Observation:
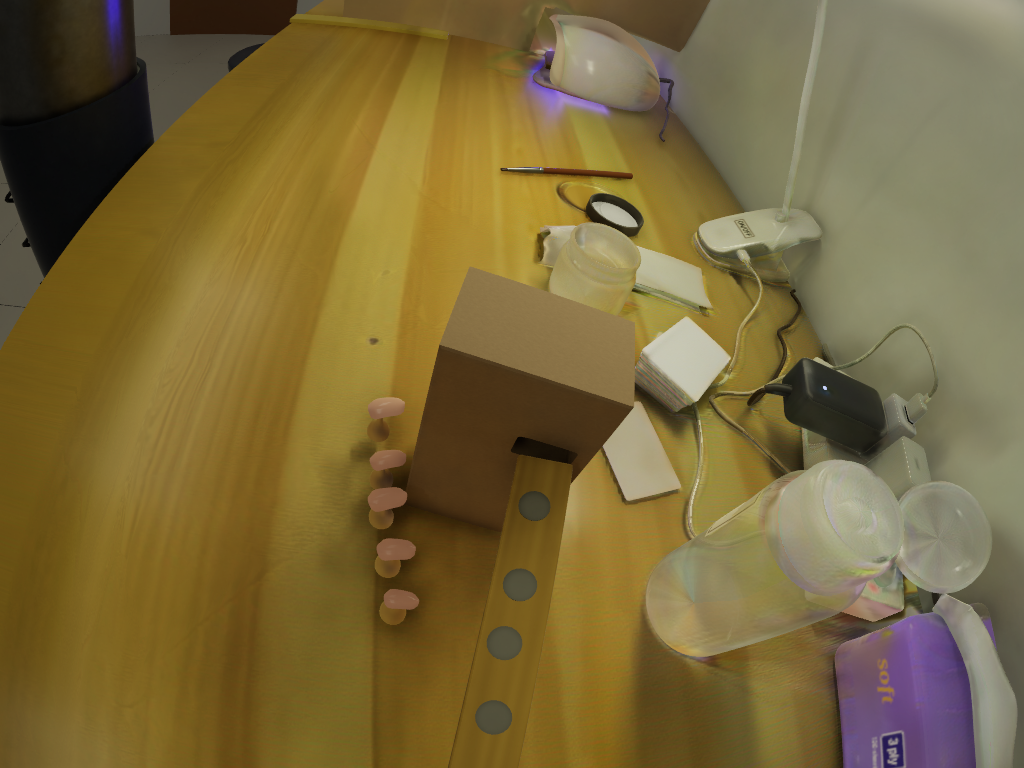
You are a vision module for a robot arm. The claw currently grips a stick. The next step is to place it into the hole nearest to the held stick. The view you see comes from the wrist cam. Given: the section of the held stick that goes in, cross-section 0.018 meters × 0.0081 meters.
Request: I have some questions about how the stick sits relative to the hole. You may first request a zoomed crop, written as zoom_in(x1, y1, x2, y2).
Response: zoom_in(450, 390, 740, 680)
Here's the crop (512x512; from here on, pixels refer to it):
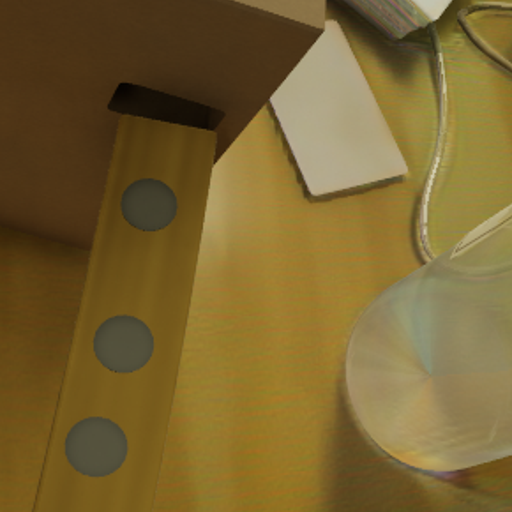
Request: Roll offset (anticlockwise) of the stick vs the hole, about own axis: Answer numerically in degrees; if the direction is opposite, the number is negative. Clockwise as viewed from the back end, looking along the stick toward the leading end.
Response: 12
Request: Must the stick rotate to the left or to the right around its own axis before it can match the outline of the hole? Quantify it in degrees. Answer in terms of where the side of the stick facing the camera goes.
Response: 12 degrees right
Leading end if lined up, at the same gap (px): (162, 133)
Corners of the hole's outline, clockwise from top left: (121, 79), (228, 111), (207, 138), (105, 109)
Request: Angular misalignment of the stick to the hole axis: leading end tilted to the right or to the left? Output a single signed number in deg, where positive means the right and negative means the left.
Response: 1
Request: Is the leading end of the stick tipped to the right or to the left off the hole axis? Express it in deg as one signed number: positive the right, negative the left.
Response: 1
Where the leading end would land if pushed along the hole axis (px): (171, 106)
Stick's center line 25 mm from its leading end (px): (143, 256)
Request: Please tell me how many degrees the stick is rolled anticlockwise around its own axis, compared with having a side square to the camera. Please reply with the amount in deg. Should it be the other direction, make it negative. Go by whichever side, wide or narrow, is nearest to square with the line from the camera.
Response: -2
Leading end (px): (167, 130)
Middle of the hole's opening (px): (166, 110)
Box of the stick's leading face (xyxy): [118, 111, 218, 148]
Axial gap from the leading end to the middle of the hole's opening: 5.2 mm
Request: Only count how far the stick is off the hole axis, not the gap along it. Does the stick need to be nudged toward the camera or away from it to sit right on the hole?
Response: Away from it
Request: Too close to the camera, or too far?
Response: Too close.
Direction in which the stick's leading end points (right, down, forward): [0.19, -0.79, 0.58]
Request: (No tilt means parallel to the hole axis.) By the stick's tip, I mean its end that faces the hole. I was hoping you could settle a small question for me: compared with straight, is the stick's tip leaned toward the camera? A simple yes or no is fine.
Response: Yes
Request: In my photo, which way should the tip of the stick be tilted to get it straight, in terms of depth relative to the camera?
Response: Away from the camera
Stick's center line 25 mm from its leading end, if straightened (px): (147, 253)
